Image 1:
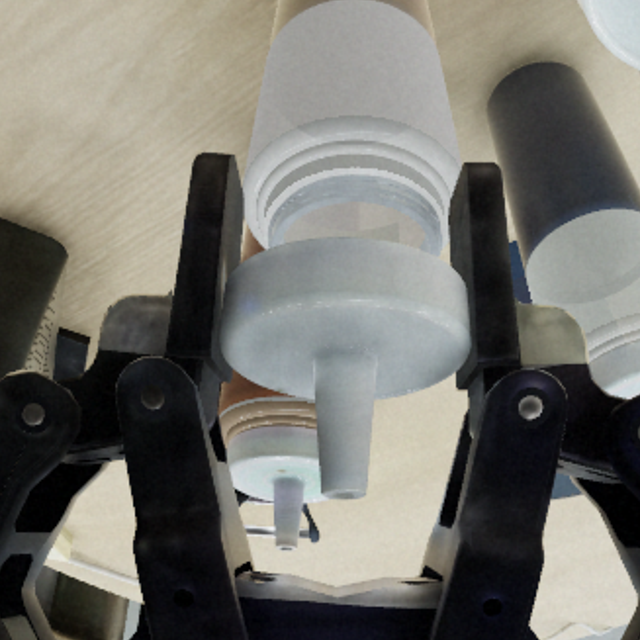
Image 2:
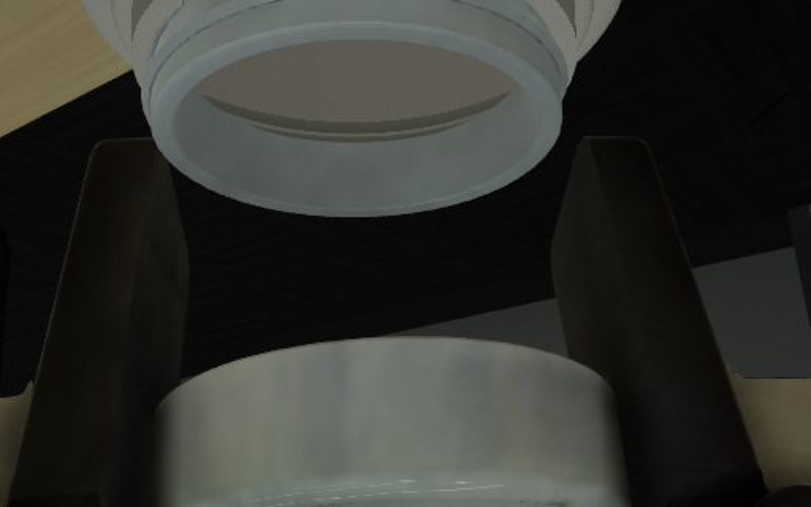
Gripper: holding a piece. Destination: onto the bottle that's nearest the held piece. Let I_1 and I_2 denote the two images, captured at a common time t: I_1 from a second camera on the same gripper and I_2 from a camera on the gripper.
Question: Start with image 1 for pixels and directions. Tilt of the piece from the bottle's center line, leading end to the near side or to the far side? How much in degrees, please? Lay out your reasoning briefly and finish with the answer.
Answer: If it were straight, the piece would be seen about 52° from end-on
It's seen about 61° from end-on
Its tail end leans 61 - 52 = 9° to the far side, so its leading end points to the near side
So: 9° to the near side

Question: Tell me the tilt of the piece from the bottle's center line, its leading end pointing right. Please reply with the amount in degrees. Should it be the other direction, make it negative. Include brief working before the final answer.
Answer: Leading end at (345, 302)
30 mm back along its center line: (344, 474)
If it were straight, that would be at (346, 463)
The difference has a component of 2.2 px left
At about 7.17 px/mm, that's 2.2 / 7.17 = 0.3 mm
Its tail end leans asin(0.3 / 30) = 1° that way, so its leading end points right
So: 1

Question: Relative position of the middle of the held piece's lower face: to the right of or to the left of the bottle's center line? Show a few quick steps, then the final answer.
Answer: Leading end at (345, 302), bottle at (354, 256)
Gap along the axis ≈ 21.6 mm
Pushed straight on, it lands at (345, 213)
Its miss has a component of 9.1 px left
Scale that way ≈ 5.17 px/mm
Offset = 9.1 / 5.17 = 1.8 mm
So: left

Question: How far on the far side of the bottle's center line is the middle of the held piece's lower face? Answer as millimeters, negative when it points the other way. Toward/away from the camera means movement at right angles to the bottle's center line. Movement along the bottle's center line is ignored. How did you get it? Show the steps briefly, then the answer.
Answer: Image 1: leading end at (345, 302), bottle at (354, 256)
Image 2: leading end at (386, 423), bottle at (359, 142)
Let g be the gap along the axis, d the offset away from image 1's camera, and s the offset to the right in image 1
s ≈ -1.8 mm
In image 1 it looks 7.9 mm out along the axis: 0.74 g + 0.67 d + 0.01 s = 7.9
In image 2 it looks 24.8 mm out along the axis: 0.89 g - 0.46 d + 0.01 s = 24.8
Solving: g = 21.6 mm, d = -12.1 mm
So: -12.1
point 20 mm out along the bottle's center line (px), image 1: (356, 336)
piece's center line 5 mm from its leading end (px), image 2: (388, 479)
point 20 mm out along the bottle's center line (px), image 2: (364, 377)
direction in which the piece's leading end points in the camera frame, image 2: [-0.05, -0.88, 0.48]
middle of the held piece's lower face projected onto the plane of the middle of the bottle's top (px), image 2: (379, 199)

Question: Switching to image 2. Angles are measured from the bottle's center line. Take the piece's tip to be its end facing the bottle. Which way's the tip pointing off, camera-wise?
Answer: Away from the camera.

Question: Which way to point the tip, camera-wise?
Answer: Toward the camera.
